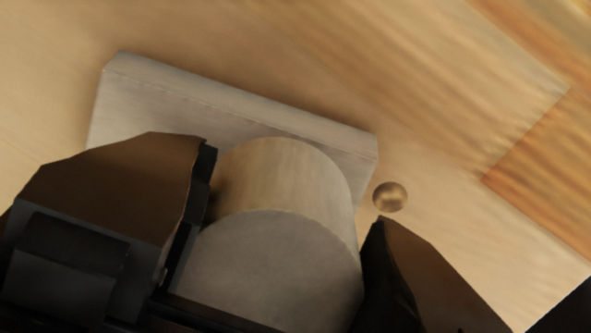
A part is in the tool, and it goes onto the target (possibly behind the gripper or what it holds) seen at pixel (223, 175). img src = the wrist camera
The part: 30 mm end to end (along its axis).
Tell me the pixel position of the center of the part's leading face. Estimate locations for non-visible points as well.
[275, 207]
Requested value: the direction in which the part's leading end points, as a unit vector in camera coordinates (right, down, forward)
[0.01, -0.39, 0.92]
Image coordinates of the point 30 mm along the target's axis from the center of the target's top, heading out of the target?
[197, 251]
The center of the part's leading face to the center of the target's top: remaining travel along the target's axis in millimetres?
16 mm
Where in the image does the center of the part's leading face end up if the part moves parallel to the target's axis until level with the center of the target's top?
[281, 170]
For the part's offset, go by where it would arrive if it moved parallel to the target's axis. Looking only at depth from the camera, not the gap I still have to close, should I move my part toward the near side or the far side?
Toward the far side.
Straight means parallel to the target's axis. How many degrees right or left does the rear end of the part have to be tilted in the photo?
2° left.
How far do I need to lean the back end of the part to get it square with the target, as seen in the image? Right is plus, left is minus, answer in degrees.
-2°
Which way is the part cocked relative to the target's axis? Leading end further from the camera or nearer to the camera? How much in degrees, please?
4° further
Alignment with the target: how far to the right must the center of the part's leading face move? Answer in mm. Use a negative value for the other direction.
-12
